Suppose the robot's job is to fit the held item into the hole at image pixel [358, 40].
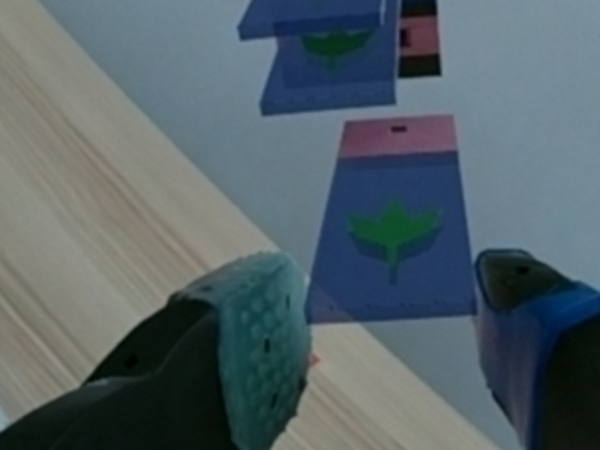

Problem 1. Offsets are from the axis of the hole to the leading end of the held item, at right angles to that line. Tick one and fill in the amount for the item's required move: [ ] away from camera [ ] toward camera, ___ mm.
Toward camera, 6.0 mm

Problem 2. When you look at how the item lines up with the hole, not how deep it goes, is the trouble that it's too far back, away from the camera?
Yes

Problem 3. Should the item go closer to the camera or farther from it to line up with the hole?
Closer

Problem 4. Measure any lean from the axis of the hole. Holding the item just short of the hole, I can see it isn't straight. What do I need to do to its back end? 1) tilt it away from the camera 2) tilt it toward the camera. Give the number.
1

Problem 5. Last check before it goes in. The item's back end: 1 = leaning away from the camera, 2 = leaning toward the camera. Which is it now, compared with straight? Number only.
2

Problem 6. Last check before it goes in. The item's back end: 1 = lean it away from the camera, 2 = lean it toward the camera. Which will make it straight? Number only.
1

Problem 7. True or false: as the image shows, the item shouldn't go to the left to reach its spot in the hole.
False

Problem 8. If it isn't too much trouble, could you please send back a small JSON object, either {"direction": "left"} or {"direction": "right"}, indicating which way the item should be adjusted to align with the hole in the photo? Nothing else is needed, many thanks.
{"direction": "left"}

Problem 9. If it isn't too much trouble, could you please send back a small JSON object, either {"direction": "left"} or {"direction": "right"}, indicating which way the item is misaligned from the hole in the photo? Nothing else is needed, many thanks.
{"direction": "right"}
